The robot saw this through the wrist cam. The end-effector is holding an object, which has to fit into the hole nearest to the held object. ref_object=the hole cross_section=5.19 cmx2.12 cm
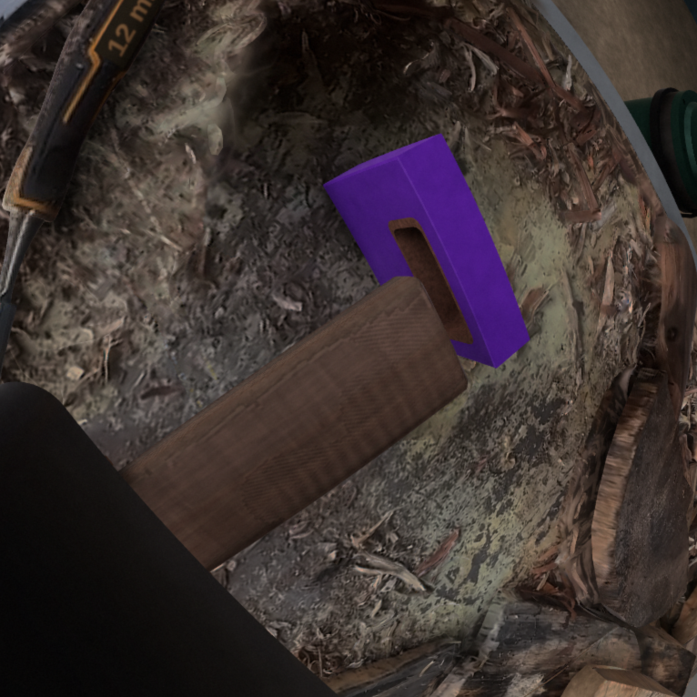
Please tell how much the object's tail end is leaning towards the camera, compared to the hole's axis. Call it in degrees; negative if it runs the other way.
-1.0
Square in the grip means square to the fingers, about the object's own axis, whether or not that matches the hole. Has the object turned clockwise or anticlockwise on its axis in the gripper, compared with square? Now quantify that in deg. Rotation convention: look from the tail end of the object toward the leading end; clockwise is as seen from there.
0.4 degrees anticlockwise
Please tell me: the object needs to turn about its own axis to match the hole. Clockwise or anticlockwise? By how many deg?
2.2 degrees clockwise
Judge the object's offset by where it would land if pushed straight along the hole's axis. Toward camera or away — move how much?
18 mm away from the camera.
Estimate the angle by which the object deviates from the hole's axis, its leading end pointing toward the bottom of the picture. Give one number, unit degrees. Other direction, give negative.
1.4
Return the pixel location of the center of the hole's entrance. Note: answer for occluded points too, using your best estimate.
x=431, y=282
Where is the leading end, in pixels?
x=436, y=330
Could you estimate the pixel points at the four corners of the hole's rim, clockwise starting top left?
x=391, y=229, x=418, y=226, x=470, y=337, x=441, y=330
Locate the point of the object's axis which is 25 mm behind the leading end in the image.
x=383, y=368
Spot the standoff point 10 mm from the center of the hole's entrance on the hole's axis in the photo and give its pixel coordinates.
x=414, y=294
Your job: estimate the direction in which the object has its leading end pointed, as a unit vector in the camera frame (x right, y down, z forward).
[0.82, -0.58, 0.02]
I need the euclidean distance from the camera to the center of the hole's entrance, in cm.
19.9 cm
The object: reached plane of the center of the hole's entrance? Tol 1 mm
No
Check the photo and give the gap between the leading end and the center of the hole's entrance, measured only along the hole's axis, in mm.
20
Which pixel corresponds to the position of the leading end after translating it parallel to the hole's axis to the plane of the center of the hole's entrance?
x=473, y=302
